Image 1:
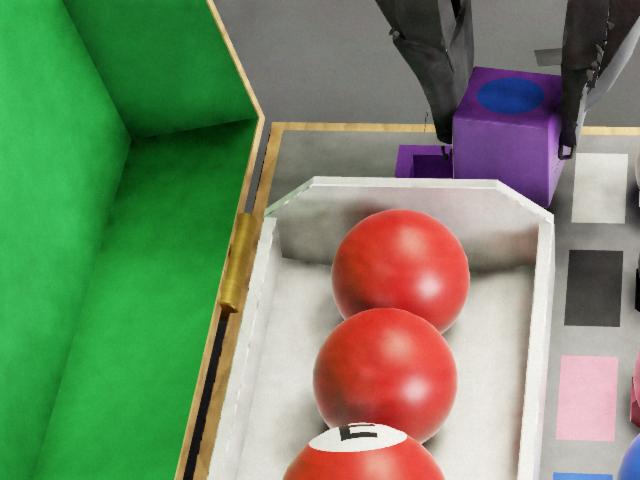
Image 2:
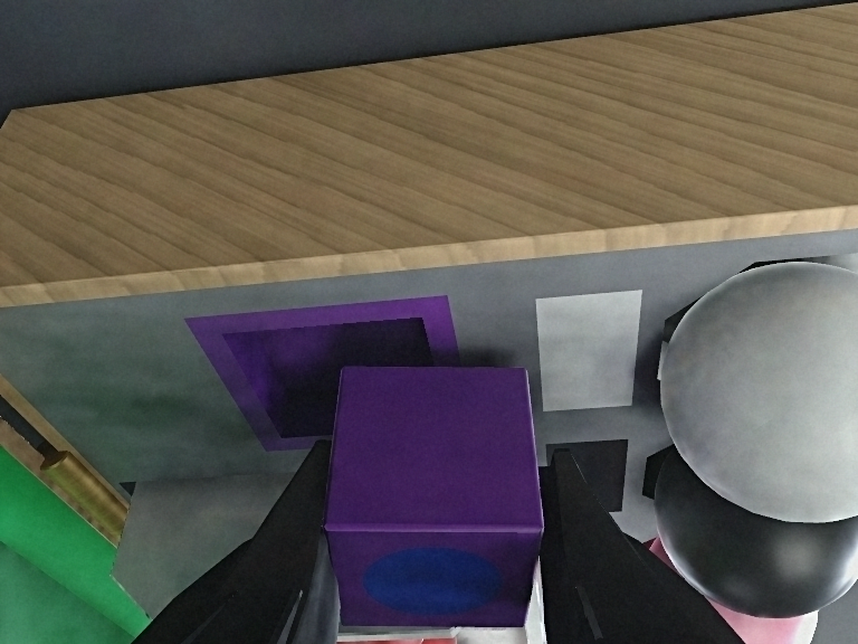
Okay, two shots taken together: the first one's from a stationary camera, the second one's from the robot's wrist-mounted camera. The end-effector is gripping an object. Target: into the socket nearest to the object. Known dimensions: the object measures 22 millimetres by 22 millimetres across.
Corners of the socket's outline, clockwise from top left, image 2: (221, 332), (426, 317), (449, 427), (278, 437)
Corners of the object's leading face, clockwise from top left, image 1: (475, 144), (567, 155), (548, 209), (452, 198)
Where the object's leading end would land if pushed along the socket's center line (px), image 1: (511, 196)
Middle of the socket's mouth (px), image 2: (344, 383)
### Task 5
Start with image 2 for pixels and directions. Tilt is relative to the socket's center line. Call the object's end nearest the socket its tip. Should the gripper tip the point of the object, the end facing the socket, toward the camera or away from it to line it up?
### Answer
Toward the camera
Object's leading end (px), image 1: (511, 176)
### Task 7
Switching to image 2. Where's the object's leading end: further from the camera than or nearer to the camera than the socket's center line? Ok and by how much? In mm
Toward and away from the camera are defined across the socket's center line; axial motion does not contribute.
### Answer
1.1 mm nearer
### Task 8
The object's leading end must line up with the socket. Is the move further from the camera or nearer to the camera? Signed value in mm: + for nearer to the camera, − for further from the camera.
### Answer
-1.1
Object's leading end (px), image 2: (433, 422)
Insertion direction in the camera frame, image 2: [0.02, -0.77, 0.63]
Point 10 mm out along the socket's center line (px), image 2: (337, 449)
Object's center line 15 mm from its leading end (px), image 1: (510, 121)
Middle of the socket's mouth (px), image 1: (461, 190)
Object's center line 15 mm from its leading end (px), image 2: (433, 525)
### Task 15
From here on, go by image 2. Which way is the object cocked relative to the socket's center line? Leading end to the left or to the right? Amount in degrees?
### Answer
0°
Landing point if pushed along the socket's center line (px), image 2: (434, 383)
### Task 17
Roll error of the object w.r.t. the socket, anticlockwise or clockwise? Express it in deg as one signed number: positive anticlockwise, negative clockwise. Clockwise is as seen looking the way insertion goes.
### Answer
-7
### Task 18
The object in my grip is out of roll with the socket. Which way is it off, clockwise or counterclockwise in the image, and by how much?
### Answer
Clockwise, by 7°.
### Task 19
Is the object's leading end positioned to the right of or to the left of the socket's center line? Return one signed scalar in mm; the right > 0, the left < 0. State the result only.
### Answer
11.9
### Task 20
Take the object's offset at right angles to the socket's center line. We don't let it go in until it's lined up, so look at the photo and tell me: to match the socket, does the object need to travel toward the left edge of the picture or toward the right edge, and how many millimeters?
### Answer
Toward the left edge, 11.9 mm
